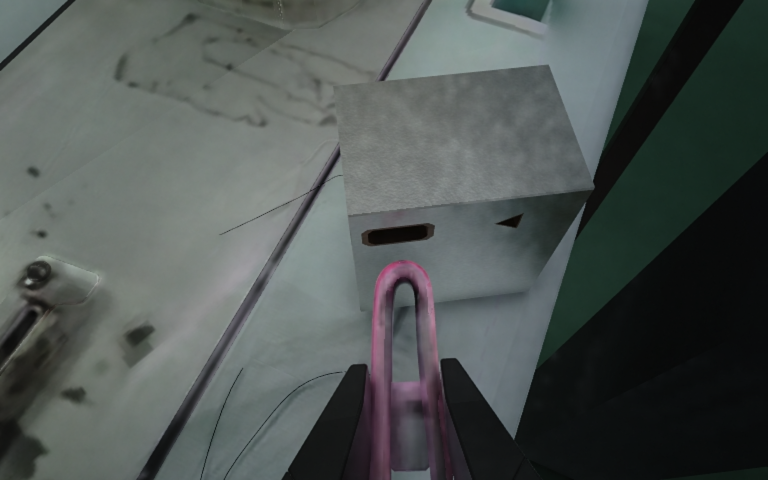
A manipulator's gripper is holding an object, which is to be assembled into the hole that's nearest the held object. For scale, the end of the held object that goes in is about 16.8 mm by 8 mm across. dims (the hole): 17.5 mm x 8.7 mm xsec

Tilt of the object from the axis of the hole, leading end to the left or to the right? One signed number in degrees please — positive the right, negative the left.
6
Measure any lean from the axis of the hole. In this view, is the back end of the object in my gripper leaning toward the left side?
Yes
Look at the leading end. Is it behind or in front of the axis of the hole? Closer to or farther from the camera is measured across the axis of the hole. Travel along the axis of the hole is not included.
Behind
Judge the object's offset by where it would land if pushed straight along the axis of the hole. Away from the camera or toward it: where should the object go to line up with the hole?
Toward it
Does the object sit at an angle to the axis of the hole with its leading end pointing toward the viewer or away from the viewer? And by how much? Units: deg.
Away, 4°
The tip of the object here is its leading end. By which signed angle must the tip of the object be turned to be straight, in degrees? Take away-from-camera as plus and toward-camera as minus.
-4°
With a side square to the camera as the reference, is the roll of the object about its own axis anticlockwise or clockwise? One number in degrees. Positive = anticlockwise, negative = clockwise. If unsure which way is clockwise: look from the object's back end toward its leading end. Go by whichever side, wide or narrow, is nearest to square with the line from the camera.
3
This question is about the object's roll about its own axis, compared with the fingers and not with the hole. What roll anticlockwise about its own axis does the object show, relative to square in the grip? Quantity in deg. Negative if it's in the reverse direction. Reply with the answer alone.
1
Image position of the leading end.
[402, 264]
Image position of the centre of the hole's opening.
[398, 235]
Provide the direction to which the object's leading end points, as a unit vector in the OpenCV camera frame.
[-0.02, -0.86, 0.51]
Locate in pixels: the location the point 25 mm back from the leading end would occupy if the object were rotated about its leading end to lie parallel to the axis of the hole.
[416, 349]
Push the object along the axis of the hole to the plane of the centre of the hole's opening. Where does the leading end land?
[398, 237]
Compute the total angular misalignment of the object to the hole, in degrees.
7°
